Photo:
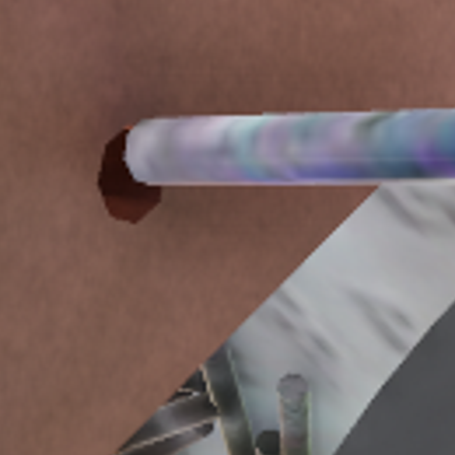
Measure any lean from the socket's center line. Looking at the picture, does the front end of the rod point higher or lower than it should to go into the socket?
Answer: lower

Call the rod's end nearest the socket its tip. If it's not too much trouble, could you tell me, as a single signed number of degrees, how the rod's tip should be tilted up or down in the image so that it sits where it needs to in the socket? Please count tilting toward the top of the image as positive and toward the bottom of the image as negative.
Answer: +5°

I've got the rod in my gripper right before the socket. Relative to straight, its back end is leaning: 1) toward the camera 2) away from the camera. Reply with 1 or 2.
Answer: 1

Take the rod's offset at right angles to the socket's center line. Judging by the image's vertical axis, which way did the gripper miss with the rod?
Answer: Up

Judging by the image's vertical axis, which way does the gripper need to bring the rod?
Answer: Down

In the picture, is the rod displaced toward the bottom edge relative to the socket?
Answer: No
